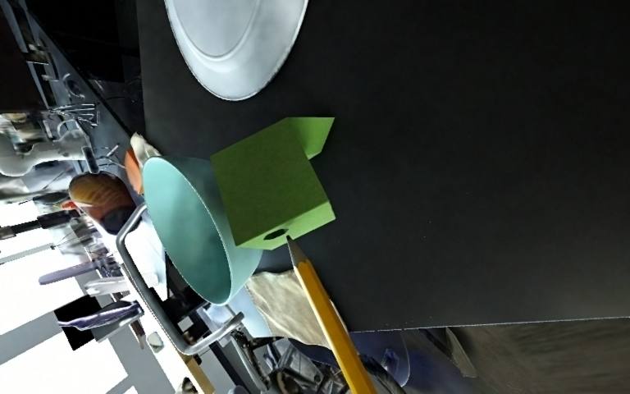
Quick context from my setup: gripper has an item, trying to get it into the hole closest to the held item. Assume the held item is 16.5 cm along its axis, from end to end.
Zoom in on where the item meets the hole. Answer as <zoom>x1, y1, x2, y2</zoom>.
<zoom>230, 190, 350, 310</zoom>
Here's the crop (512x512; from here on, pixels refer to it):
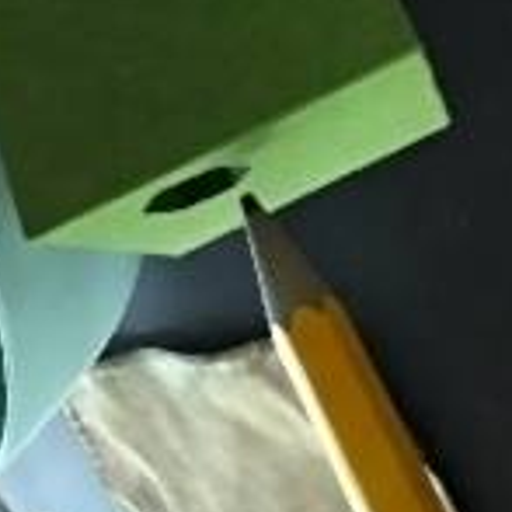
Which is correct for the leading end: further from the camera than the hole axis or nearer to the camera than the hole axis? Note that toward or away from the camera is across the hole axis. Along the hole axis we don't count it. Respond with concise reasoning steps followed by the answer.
Leading end at (244, 195), hole at (197, 189)
Gap along the axis ≈ 4.3 mm
Pushed straight in, it lands at (231, 160)
Its miss has a component of 15.1 px nearer to the camera
Scale that way ≈ 2.21 px/mm
Offset = 15.1 / 2.21 = 6.8 mm
So: nearer
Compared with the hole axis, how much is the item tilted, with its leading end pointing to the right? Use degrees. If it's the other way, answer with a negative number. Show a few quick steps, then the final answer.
Leading end at (244, 195)
30 mm back along its center line: (376, 462)
If it were straight, that would be at (354, 473)
The difference has a component of 24.8 px to the right
At about 10.38 px/mm, that's 24.8 / 10.38 = 2.4 mm
Its rear end leans asin(2.4 / 30) = 5° that way, so its leading end points to the left
So: -5
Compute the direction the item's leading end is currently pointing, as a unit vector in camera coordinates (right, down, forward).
[-0.48, -0.81, 0.34]
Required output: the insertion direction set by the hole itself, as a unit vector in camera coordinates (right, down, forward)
[-0.41, -0.85, 0.34]
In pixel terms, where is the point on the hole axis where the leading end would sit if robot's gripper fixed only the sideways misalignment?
(210, 223)
